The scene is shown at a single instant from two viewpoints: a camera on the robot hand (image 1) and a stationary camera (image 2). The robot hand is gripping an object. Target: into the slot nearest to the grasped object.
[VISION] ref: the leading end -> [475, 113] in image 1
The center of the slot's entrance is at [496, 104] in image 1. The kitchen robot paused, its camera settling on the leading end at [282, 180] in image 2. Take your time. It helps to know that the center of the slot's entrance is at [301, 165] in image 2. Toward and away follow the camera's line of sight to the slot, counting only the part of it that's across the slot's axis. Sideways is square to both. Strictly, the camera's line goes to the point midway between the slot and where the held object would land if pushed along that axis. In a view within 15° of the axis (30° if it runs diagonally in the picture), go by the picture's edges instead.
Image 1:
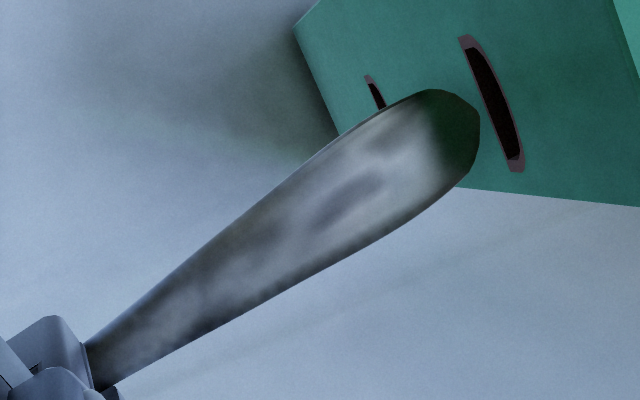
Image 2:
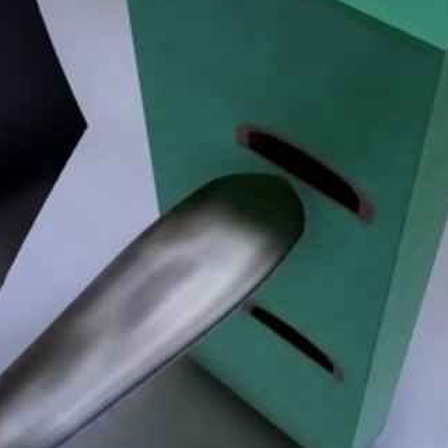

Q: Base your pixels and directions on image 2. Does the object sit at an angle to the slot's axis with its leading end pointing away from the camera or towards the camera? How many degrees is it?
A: 9° away
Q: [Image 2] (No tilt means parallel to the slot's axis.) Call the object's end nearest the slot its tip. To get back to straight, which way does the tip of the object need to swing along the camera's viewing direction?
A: Toward the camera
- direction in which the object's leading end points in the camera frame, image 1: [0.80, -0.52, 0.30]
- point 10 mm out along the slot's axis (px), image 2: [265, 199]
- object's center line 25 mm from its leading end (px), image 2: [193, 264]
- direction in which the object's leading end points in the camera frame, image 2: [0.61, -0.55, 0.57]
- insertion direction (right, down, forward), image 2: [0.67, -0.60, 0.44]
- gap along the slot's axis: 5.1 mm
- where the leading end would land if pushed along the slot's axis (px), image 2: [300, 163]
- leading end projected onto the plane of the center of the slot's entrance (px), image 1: [496, 102]
